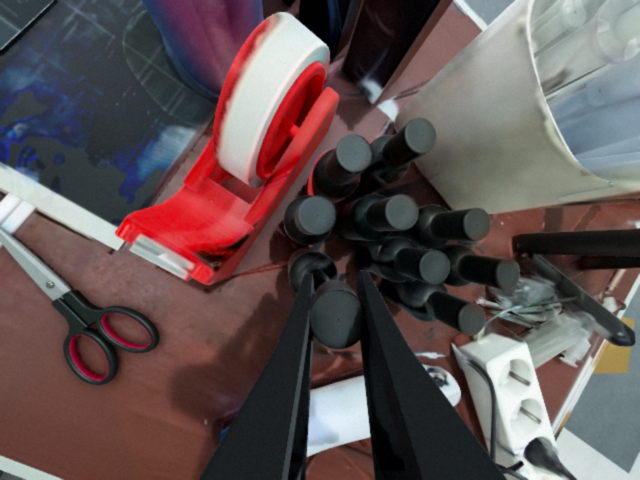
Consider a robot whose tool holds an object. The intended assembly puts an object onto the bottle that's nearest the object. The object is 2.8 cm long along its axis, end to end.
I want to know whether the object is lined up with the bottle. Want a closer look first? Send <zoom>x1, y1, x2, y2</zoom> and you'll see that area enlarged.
<zoom>310, 250, 410, 350</zoom>
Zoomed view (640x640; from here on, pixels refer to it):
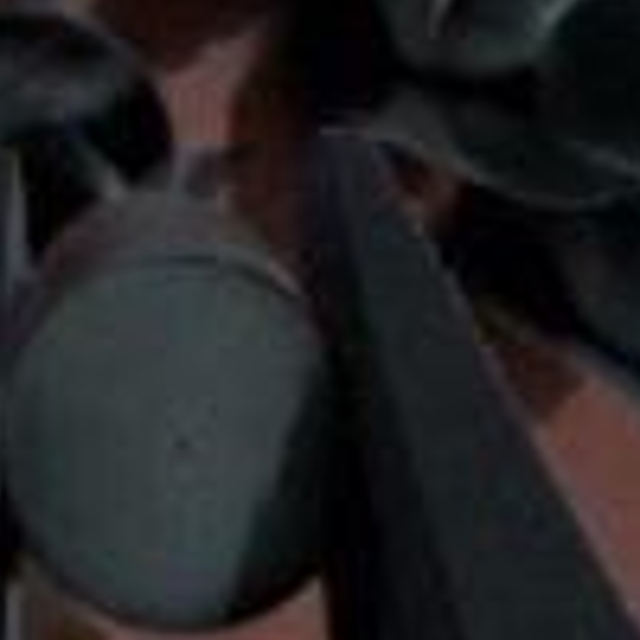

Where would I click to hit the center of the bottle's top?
(79, 246)

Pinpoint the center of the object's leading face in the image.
(157, 323)

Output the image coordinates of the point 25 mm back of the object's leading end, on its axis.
(177, 428)

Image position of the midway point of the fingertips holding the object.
(160, 178)

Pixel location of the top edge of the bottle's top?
(79, 194)

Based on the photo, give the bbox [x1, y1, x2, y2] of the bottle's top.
[28, 194, 130, 299]

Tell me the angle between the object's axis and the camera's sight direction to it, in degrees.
14°

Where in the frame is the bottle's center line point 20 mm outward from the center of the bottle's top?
(133, 323)

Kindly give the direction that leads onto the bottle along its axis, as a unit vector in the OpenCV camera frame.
[-0.18, -0.03, 0.98]

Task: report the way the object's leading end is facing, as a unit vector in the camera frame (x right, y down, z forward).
[0.03, 0.06, 1.00]

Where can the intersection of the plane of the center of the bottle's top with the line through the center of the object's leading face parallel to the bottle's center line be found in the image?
(125, 280)

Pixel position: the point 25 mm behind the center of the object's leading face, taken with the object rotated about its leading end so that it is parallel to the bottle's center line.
(265, 465)

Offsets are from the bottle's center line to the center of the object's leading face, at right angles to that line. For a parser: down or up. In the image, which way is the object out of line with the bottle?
down

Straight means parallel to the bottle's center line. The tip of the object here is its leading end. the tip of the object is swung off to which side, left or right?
right

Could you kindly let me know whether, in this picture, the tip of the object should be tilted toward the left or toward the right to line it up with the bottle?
The tip should be tilted toward the left.

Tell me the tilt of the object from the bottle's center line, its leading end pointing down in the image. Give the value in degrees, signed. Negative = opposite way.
5
